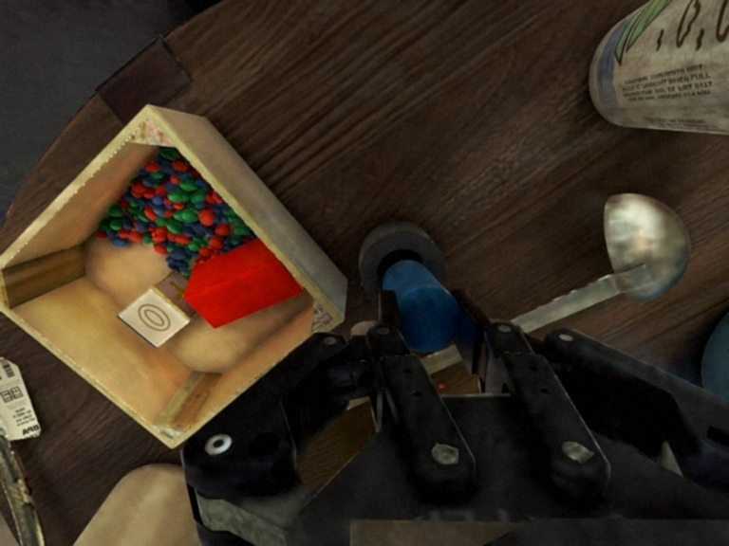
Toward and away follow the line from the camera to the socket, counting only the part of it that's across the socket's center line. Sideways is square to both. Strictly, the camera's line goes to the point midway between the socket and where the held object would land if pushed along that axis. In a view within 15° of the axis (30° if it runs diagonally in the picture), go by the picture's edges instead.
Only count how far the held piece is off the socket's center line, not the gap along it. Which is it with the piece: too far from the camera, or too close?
Too far from the camera, 6.1 mm.
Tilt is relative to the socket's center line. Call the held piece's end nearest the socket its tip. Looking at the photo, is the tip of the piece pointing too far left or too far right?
It's pointing too far left.
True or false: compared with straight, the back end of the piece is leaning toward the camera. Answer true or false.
true
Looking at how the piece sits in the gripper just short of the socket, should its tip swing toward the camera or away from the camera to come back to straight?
Its tip should swing 5° toward the camera.
